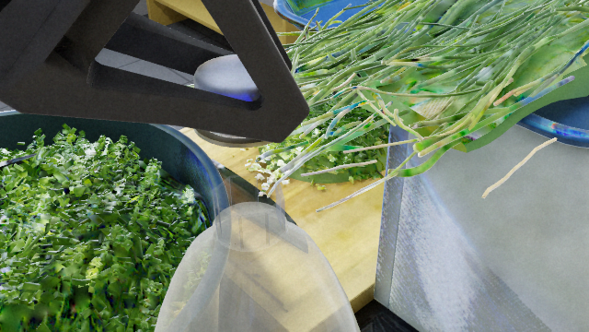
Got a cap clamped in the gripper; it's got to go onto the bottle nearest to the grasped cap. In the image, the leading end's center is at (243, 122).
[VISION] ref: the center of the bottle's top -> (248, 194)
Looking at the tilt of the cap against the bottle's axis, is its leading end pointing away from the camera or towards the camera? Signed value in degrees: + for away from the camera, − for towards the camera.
-3.6

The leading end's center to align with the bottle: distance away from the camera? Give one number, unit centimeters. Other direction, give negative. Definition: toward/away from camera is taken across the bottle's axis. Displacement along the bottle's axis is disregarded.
-0.4

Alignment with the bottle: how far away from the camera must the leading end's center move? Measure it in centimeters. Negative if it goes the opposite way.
-0.4

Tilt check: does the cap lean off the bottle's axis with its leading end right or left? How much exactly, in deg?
Left, 0.9°
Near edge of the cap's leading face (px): (245, 148)
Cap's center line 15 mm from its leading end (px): (241, 80)
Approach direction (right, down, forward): [0.00, 0.81, 0.59]
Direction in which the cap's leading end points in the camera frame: [-0.01, 0.85, 0.53]
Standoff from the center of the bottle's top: 2.7 cm
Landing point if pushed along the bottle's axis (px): (247, 186)
